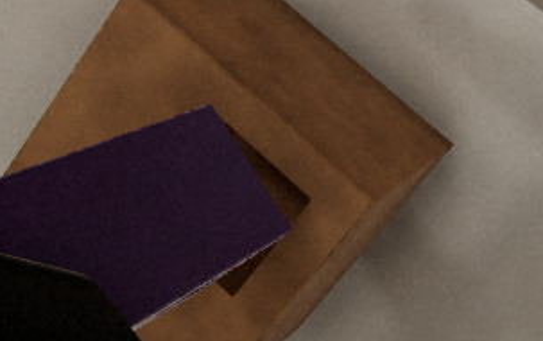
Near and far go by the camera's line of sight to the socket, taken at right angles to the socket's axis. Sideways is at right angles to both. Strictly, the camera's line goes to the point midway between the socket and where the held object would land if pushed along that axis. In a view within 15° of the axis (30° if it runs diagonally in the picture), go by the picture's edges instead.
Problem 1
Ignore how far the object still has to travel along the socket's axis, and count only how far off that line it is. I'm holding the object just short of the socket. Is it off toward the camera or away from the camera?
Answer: It's off toward the camera.
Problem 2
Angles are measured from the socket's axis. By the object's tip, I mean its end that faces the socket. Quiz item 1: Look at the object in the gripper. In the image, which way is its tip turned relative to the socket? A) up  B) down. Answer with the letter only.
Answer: B
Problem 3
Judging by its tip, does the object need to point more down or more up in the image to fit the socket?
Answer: up
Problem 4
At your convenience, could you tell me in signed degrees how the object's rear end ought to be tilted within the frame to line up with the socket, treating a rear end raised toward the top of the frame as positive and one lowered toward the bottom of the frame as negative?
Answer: -2°
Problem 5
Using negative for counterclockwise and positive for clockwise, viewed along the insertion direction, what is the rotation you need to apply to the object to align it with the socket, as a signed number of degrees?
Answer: -16°
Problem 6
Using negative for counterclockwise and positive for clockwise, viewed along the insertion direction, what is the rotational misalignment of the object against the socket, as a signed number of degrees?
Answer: +16°
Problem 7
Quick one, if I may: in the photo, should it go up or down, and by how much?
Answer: Down, 1.3 mm
